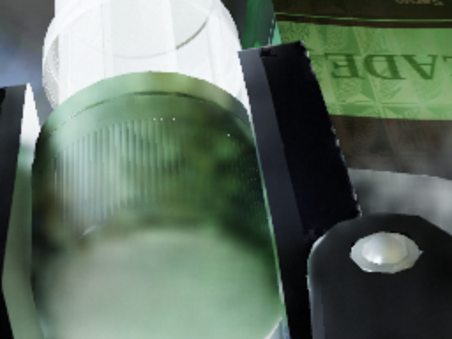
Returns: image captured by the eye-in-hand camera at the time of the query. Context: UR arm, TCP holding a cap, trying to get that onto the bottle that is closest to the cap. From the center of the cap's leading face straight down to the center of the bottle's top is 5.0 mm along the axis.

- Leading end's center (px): (148, 157)
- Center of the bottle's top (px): (148, 136)
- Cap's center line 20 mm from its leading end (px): (159, 308)
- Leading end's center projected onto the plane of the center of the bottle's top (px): (145, 125)
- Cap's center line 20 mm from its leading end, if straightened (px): (161, 310)

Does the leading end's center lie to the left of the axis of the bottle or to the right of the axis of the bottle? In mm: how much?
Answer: 0 mm

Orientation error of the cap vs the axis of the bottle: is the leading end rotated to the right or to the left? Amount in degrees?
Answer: 0 deg

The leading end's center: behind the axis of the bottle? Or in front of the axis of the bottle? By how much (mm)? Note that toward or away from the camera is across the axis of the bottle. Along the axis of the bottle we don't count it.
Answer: In front, 2 mm
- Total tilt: 1 deg
